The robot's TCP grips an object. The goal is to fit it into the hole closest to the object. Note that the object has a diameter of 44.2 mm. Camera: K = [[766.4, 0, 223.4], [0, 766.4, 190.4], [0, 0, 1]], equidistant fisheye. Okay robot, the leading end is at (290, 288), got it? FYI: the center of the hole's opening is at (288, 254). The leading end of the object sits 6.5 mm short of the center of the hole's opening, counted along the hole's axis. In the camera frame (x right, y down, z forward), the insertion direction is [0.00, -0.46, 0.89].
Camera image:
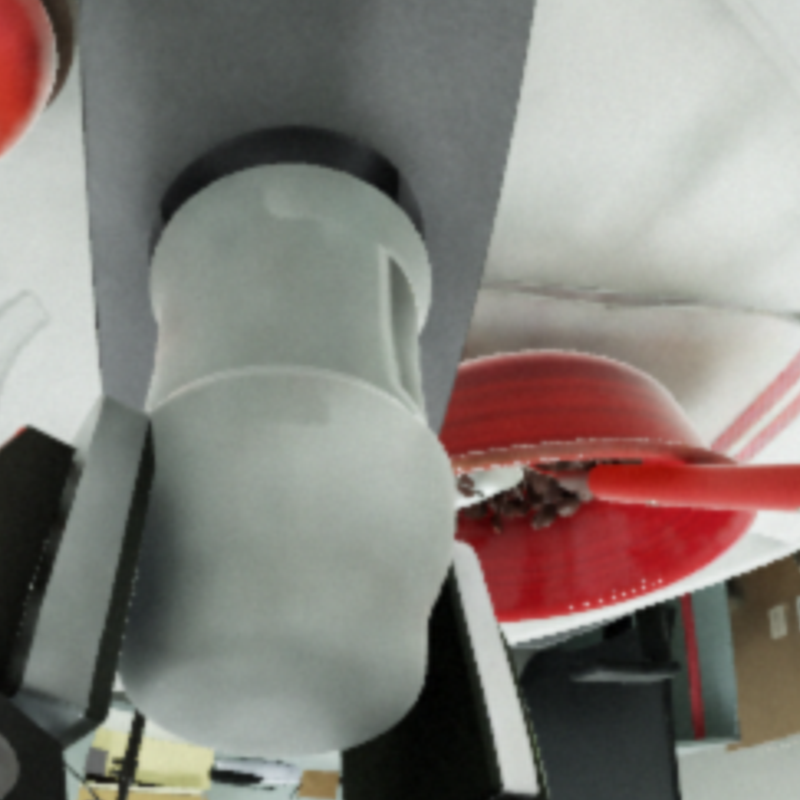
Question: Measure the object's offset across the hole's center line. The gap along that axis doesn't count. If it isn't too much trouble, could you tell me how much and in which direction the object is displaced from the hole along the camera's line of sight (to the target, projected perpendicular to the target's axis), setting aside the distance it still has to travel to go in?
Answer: 2.2 mm away from the camera
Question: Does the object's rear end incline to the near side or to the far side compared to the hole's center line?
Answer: Near side
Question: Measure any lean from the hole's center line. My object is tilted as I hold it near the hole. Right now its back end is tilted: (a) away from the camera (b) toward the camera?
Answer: b
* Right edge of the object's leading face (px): (429, 275)
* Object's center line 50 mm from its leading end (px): (278, 542)
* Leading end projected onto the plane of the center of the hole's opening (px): (287, 266)
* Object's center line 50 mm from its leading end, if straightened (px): (322, 549)
